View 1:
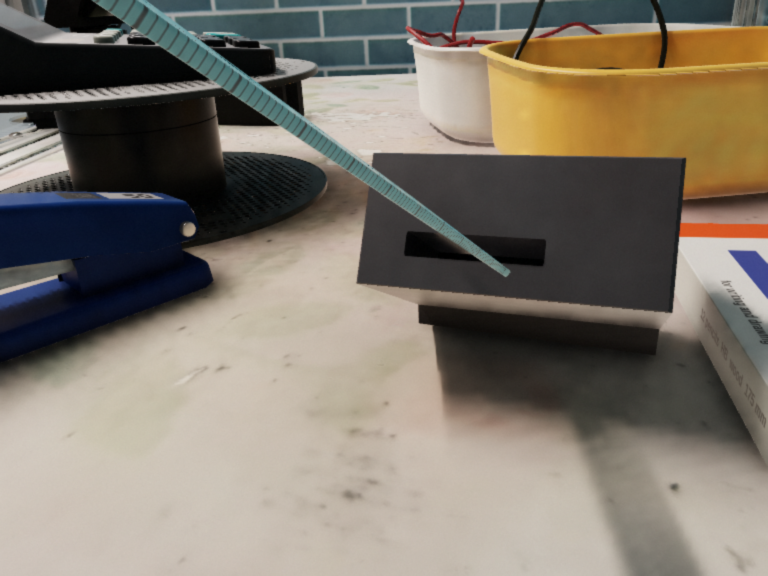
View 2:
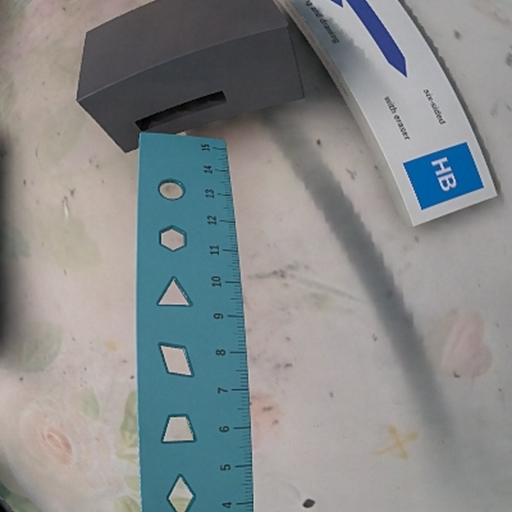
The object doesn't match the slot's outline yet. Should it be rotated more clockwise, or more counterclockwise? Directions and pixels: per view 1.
It should be rotated more counterclockwise.

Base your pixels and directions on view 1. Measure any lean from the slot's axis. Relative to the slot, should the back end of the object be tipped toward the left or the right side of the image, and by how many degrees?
Toward the right side, 3 degrees

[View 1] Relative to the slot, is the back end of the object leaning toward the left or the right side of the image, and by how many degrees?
Toward the left side, 3 degrees

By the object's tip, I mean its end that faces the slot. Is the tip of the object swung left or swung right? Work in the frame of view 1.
It's swung right.
